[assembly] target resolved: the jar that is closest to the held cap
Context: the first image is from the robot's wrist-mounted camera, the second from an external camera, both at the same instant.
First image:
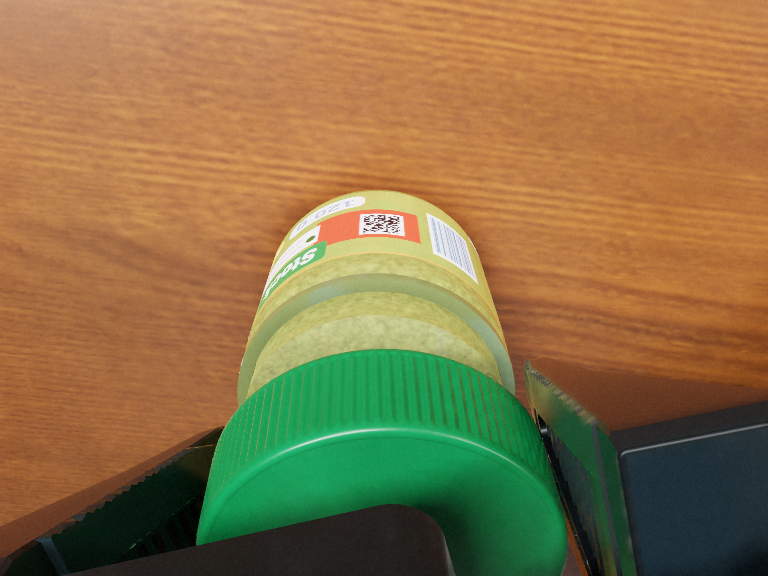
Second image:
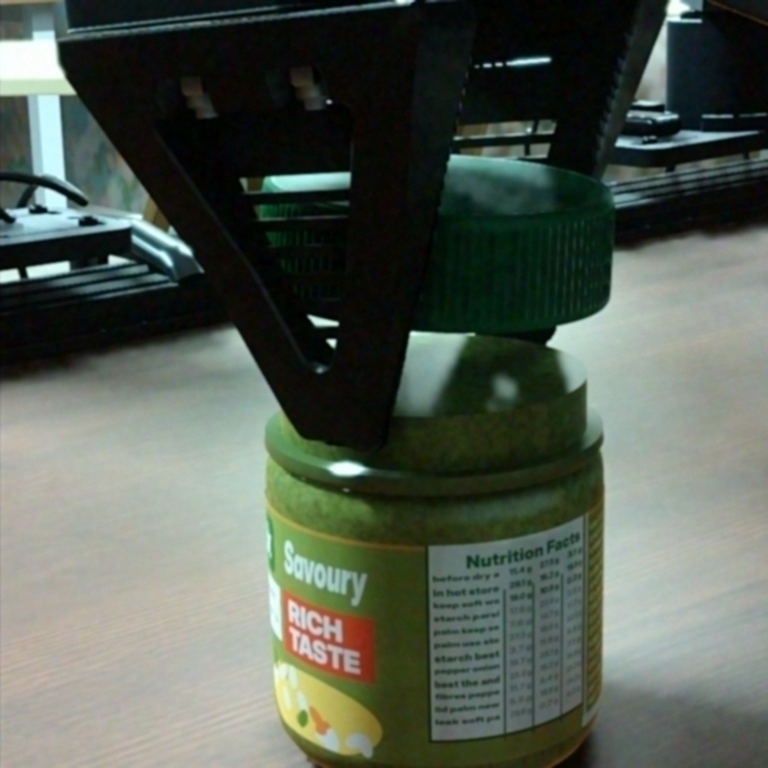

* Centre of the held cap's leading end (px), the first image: [380, 482]
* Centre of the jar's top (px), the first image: [376, 432]
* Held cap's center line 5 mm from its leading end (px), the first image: [381, 502]
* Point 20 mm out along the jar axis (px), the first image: [377, 497]
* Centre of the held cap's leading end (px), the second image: [434, 288]
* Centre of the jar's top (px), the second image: [432, 370]
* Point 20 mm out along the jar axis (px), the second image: [431, 267]
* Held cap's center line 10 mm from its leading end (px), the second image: [436, 236]
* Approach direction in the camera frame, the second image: [0.02, 0.96, 0.26]
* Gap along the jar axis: 16 mm
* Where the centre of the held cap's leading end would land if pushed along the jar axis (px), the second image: [435, 369]
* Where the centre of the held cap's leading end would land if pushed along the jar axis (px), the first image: [379, 432]
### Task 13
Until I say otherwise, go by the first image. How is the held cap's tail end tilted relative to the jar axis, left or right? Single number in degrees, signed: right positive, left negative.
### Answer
+1
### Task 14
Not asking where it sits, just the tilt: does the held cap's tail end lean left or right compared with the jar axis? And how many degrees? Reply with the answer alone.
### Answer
Right, 1°
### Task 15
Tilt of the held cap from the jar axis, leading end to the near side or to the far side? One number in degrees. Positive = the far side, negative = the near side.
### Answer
-4
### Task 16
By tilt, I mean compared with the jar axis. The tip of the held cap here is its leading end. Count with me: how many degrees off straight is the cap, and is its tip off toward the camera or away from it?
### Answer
4 degrees, toward the camera.
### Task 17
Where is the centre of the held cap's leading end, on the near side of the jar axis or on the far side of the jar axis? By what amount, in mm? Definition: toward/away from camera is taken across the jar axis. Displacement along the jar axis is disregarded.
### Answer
0 mm
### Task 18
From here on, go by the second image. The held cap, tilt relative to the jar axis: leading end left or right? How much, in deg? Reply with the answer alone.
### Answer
Left, 3°
